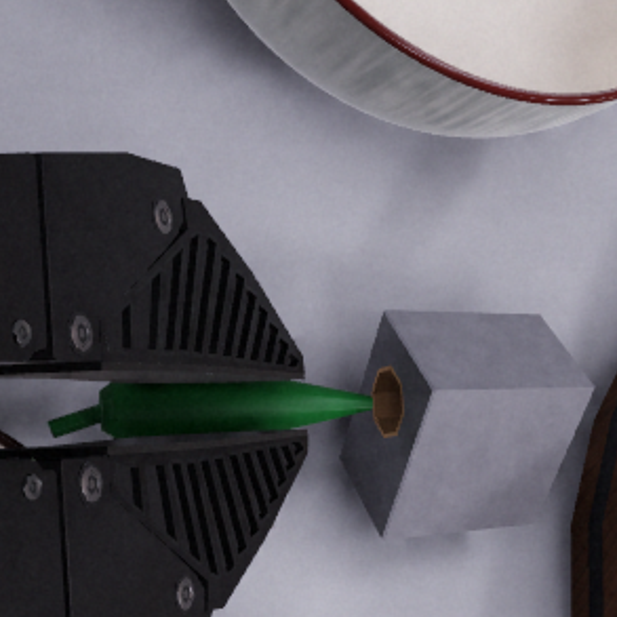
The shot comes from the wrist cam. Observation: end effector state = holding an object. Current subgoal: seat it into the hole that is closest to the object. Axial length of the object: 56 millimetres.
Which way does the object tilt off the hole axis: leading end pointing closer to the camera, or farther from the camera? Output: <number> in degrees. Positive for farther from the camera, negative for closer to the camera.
-8
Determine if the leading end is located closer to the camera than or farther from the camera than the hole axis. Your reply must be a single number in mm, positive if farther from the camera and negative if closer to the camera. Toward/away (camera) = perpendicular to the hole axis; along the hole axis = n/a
-0.6
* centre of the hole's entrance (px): (387, 402)
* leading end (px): (371, 402)
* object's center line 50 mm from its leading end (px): (88, 411)
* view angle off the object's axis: 73 deg
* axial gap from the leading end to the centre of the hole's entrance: 3.6 mm
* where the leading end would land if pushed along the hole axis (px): (388, 402)
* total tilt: 8 deg
